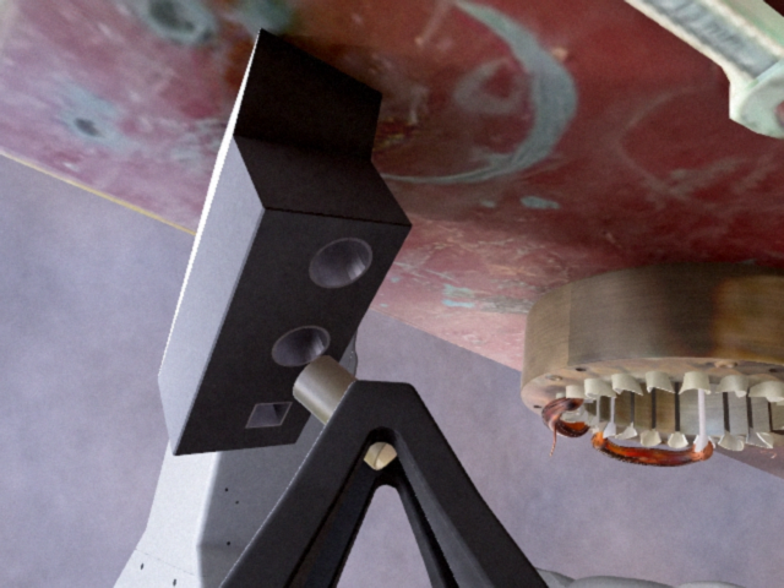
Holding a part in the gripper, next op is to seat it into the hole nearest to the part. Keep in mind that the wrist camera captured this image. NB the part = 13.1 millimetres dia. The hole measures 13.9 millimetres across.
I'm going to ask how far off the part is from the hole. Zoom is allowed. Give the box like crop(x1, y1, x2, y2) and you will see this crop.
crop(210, 270, 350, 410)
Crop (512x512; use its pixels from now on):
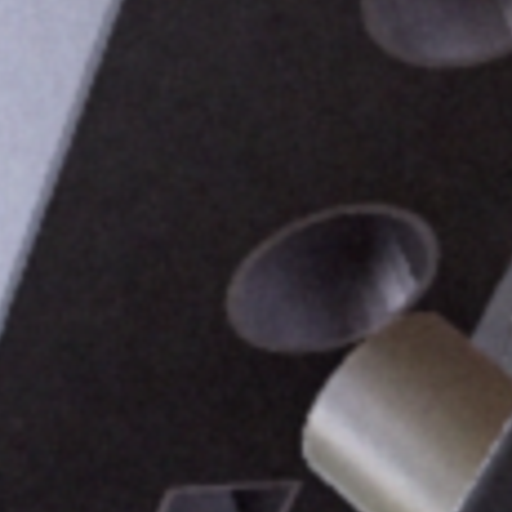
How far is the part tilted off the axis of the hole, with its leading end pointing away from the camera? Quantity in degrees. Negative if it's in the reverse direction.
-6.1
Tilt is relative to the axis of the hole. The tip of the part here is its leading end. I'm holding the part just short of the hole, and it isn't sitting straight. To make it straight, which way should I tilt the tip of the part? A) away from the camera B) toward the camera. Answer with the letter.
A
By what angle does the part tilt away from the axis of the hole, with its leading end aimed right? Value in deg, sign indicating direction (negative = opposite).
-24.2
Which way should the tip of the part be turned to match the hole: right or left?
Right
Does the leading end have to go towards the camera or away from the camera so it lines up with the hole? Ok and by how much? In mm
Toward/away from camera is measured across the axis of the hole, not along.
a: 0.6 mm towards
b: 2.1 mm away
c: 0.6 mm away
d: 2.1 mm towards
b
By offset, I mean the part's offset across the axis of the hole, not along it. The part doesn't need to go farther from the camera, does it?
Yes, it does.
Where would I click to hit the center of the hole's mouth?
(334, 280)
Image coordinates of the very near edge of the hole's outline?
(311, 223)
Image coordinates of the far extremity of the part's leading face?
(389, 434)
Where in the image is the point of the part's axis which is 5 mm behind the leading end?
(426, 434)
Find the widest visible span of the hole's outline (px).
198
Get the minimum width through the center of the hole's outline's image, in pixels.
118
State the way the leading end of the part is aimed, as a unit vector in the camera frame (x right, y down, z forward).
[-0.73, -0.53, 0.42]
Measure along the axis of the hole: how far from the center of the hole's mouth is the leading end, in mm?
11.6 mm
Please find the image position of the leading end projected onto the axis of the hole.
(383, 405)
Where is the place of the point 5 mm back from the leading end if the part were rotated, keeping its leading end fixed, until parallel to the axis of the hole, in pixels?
(398, 447)
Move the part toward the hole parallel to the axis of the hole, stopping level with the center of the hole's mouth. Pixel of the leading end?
(325, 264)
